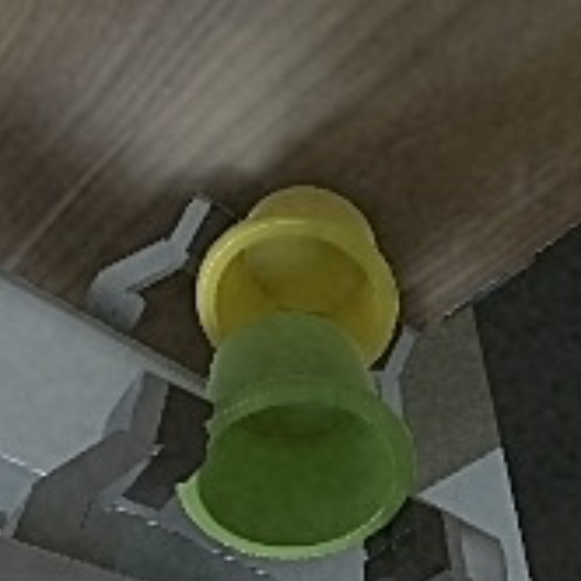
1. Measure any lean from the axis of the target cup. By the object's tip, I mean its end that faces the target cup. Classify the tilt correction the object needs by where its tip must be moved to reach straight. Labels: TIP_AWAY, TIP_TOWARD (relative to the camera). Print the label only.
TIP_TOWARD
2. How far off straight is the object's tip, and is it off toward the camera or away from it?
3°, away from the camera
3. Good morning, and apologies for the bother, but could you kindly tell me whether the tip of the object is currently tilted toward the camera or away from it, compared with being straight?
Away
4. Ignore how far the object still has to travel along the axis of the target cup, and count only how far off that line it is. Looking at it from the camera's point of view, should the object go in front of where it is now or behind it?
front
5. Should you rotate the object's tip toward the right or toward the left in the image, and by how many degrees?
Toward the right, 9°
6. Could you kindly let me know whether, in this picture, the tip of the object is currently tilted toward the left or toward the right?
The tip is tilted toward the left.
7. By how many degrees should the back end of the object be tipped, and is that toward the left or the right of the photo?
9°, toward the left.
